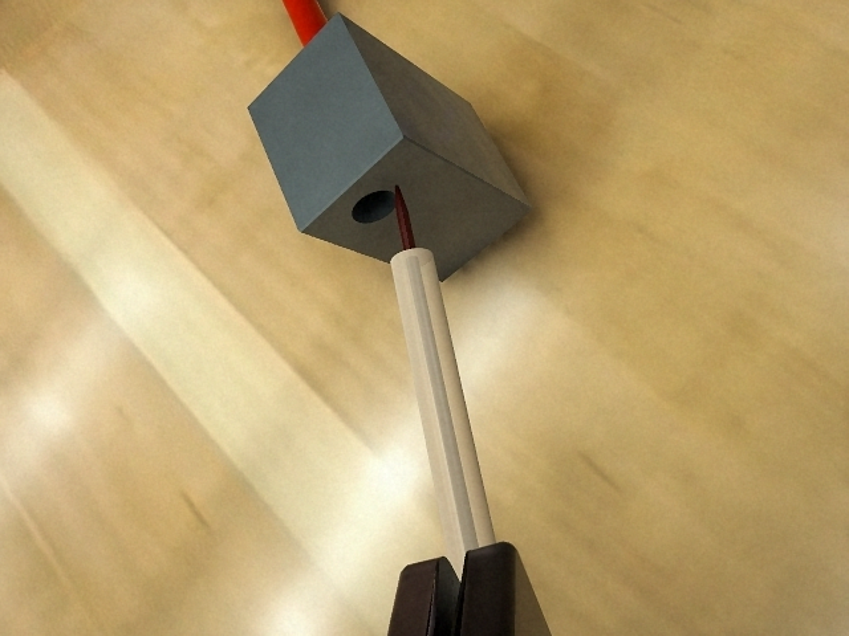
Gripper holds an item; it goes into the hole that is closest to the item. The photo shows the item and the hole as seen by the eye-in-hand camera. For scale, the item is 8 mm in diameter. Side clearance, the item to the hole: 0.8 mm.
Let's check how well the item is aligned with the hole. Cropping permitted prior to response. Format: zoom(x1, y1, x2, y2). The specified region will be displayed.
zoom(320, 100, 540, 320)
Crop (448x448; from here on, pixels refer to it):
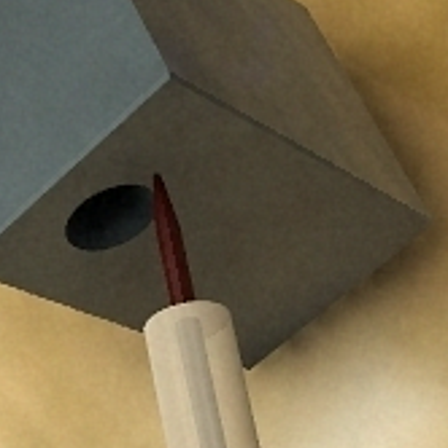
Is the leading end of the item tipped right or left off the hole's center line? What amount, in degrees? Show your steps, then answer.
Leading end at (156, 175)
20 mm back along its center line: (195, 362)
If it were straight, that would be at (239, 340)
The difference has a component of 49.4 px left
At about 11.2 px/mm, that's 49.4 / 11.2 = 4.4 mm
Its rear end leans asin(4.4 / 20) = 13° that way, so its leading end points right
So: 13° right
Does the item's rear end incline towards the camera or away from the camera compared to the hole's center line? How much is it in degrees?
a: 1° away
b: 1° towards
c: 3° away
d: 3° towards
c
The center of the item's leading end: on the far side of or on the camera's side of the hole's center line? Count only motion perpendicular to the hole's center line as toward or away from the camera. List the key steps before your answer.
Leading end at (156, 175), hole at (111, 218)
Gap along the axis ≈ 1.3 mm
Pushed straight in, it lands at (151, 165)
Its miss has a component of 30.2 px towards the camera
Scale that way ≈ 6.07 px/mm
Offset = 30.2 / 6.07 = 5.0 mm
So: Camera's side
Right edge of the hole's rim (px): (156, 196)
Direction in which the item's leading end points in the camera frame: [-0.19, -0.90, 0.39]
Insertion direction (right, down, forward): [-0.38, -0.81, 0.45]
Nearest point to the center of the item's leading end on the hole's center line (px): (116, 228)
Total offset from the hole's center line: 7.5 mm
